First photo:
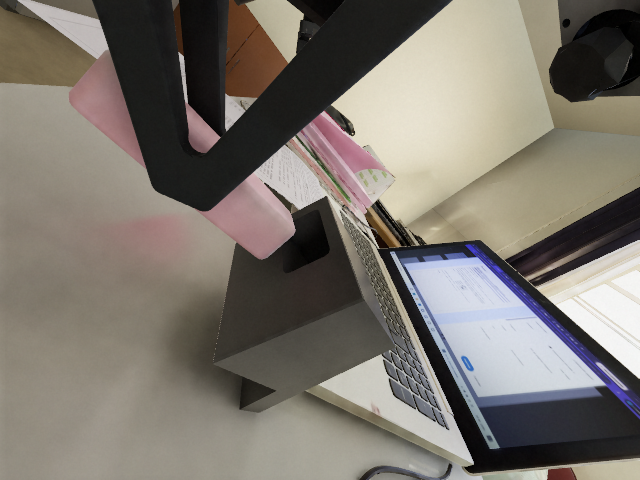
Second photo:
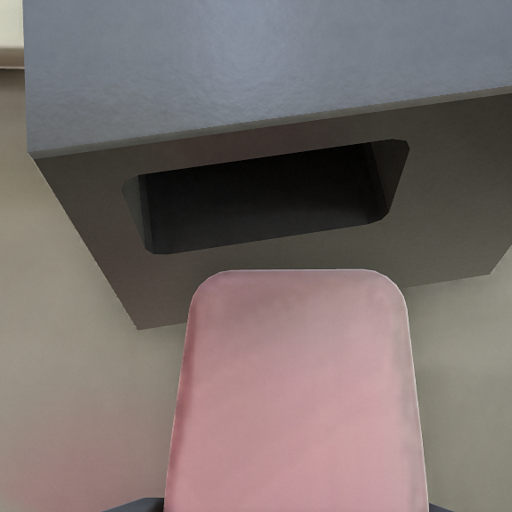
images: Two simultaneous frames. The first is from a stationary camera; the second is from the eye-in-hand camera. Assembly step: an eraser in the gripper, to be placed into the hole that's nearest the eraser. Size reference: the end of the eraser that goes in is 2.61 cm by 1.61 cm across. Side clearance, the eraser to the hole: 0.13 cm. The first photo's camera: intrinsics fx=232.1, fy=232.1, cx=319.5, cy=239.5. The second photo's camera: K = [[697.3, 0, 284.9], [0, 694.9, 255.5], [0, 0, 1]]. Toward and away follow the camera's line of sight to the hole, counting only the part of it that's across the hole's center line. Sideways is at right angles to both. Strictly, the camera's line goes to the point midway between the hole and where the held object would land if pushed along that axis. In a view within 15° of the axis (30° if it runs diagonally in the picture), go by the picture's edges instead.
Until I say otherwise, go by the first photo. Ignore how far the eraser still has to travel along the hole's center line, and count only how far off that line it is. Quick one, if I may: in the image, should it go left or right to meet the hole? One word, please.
right

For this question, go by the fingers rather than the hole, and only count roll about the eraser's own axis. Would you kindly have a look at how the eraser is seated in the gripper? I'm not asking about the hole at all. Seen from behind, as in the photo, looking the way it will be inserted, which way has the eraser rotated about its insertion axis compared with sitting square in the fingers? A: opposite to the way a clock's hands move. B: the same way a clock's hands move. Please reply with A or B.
A

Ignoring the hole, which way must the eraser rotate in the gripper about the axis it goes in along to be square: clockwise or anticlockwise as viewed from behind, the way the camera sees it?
clockwise

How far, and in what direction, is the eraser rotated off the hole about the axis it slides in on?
11 degrees counterclockwise

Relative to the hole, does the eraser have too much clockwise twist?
No.

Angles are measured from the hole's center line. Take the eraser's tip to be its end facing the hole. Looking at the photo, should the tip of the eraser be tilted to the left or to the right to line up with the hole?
To the left.

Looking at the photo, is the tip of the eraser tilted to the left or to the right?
To the right.

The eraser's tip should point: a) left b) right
a

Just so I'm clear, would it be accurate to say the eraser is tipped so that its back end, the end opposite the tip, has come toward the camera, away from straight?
No

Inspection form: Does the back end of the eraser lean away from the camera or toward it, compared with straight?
The back end leans 13° away from the camera.

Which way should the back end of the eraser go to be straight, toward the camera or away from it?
Toward the camera, by 13°.
